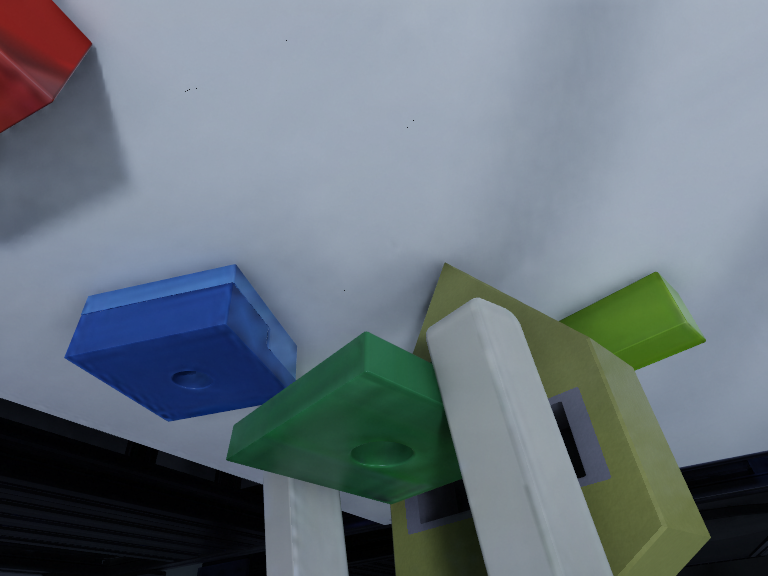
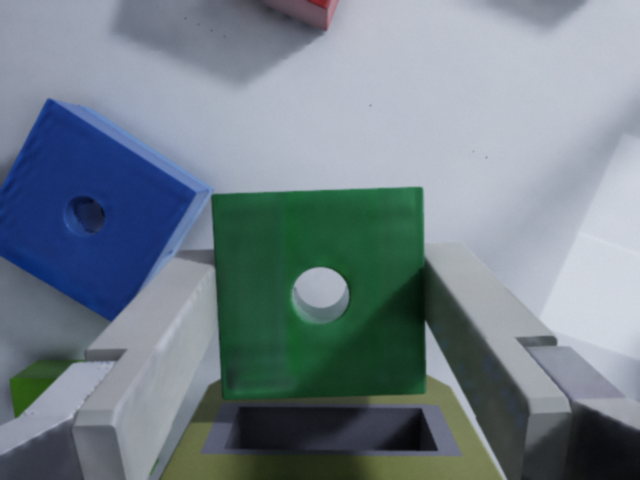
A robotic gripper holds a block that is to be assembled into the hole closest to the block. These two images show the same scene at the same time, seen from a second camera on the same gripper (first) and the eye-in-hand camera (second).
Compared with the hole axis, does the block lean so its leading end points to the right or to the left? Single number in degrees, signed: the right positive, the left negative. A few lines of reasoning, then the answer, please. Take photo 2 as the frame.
Leading end at (323, 383)
50 mm back along its center line: (318, 223)
If it were straight, that would be at (324, 225)
The difference has a component of 6.5 px to the left
At about 3.35 px/mm, that's 6.5 / 3.35 = 1.9 mm
Its rear end leans asin(1.9 / 50) = 2° that way, so its leading end points to the right
Answer: 2

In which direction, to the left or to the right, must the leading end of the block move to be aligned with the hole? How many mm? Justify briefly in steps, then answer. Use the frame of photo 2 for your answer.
Leading end at (323, 383), hole at (330, 427)
Gap along the axis ≈ 12.2 mm
Pushed straight in, it lands at (323, 418)
Its miss has a component of 6.7 px to the left
Scale that way ≈ 3.19 px/mm
Offset = 6.7 / 3.19 = 2.1 mm
Answer: 2.1 mm right

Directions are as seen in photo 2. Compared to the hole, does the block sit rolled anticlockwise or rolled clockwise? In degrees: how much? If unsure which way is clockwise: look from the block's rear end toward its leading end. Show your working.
Across its leading end, its midline runs from (229, 385) to (418, 380)
Matched to the hole, that would run from (229, 385) to (418, 380)
So it's rolled about 0°
Answer: 0°

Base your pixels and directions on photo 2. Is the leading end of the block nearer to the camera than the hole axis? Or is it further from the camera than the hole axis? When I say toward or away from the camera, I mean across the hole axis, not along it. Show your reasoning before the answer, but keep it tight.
Photo 2: leading end at (323, 383), hole at (330, 427)
Photo 1: leading end at (454, 447), hole at (486, 466)
Let g be the gap along the axis, d the offset away from photo 2's camera, and s the offset to the right in photo 2
s ≈ -2.1 mm
In photo 2 it looks 12.6 mm out along the axis: 0.83 g + 0.56 d = 12.6
In photo 1 it looks -3.0 mm across the axis (down is positive): -0.89 d - 0.45 s = -3.0
Solving: g = 12.2 mm, d = 4.4 mm
Answer: further

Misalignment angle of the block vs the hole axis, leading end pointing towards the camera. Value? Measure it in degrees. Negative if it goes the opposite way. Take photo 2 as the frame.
5

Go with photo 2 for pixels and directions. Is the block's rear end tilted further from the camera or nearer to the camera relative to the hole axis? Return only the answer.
further
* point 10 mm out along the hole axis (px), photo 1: (466, 461)
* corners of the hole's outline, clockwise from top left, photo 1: (413, 459), (561, 400), (586, 476), (420, 524)
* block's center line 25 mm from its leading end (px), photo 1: (394, 424)
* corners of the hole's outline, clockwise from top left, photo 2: (239, 406), (421, 408), (438, 451), (223, 449)
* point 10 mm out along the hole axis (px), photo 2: (330, 397)
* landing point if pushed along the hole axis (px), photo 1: (478, 454)

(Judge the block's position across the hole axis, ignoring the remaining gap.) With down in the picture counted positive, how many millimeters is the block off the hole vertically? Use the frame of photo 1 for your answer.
-2.9 mm
